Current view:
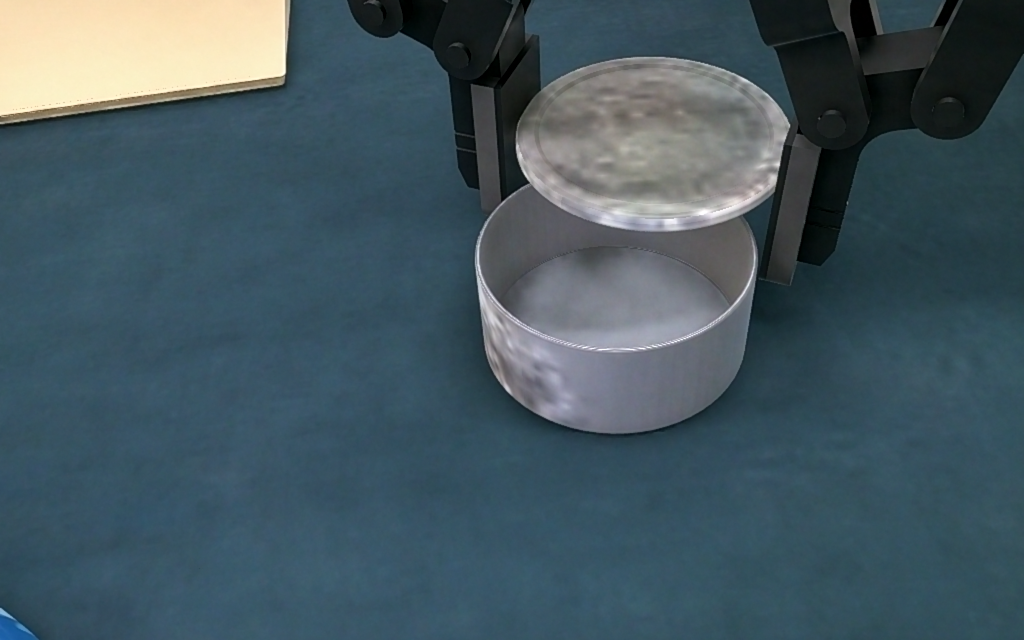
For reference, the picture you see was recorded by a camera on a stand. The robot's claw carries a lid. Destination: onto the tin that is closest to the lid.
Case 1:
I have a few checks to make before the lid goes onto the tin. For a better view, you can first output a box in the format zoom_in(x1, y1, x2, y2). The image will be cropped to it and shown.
zoom_in(370, 0, 960, 590)
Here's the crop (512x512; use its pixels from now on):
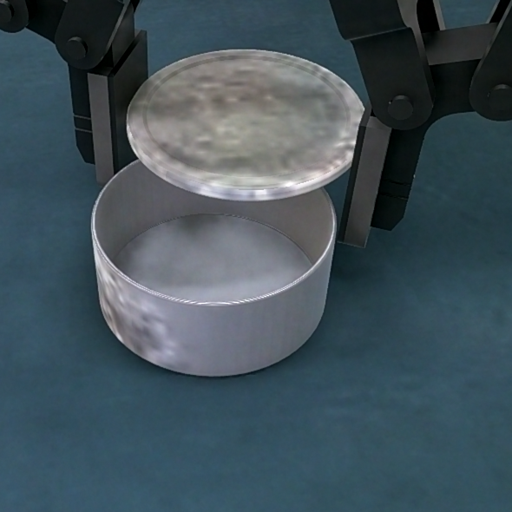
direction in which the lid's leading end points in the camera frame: [0.05, 0.69, 0.72]
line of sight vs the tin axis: 48.4°
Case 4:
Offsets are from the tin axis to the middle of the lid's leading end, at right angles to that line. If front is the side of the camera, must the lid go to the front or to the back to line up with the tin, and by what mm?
To the front, 25.2 mm.
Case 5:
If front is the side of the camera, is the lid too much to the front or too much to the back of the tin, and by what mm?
Too much to the back, 25.2 mm.
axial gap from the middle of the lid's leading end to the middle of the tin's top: 8.0 mm
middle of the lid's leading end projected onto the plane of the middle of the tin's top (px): [243, 149]
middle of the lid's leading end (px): [244, 123]
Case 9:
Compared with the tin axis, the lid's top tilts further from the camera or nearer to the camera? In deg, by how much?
0.5° nearer
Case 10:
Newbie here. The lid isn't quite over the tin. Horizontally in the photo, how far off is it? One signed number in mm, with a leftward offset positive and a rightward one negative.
-7.0 mm
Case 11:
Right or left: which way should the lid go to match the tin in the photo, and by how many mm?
Left, 7.0 mm
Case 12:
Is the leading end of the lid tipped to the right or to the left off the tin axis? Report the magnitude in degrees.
0.9° left
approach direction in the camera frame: [0.06, 0.70, 0.71]
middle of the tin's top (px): [212, 214]
